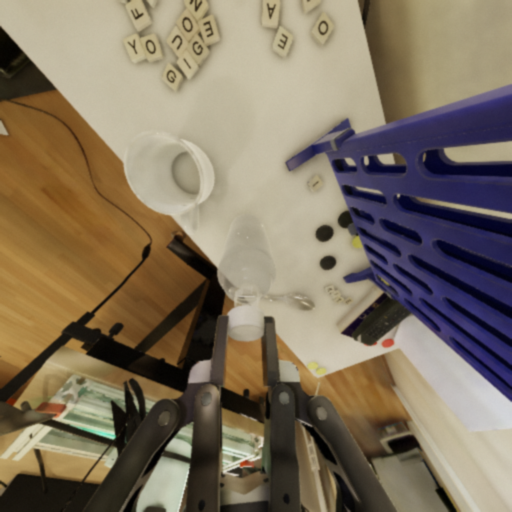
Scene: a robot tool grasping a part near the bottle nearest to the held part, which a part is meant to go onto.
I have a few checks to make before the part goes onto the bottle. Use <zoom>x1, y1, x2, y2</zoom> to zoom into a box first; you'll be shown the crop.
<zoom>170, 260, 270, 360</zoom>
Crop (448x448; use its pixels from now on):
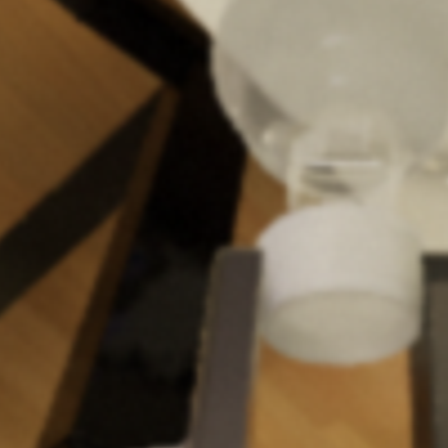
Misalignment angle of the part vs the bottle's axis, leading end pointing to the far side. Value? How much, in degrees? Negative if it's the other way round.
-12.9
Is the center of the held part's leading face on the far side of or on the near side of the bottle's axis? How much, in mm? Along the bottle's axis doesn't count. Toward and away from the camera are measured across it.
4.4 mm to the near side
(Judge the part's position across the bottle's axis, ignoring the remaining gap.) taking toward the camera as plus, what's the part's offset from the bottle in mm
+4.4 mm
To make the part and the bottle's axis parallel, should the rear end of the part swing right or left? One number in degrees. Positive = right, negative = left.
-0.3
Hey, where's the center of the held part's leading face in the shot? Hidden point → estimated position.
x=342, y=251
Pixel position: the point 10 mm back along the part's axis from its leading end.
x=341, y=310
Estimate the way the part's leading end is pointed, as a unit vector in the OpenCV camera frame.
[-0.03, -0.64, 0.76]
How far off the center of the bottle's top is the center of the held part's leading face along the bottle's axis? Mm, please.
18.6 mm
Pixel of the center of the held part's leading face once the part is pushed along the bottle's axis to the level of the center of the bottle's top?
x=343, y=175
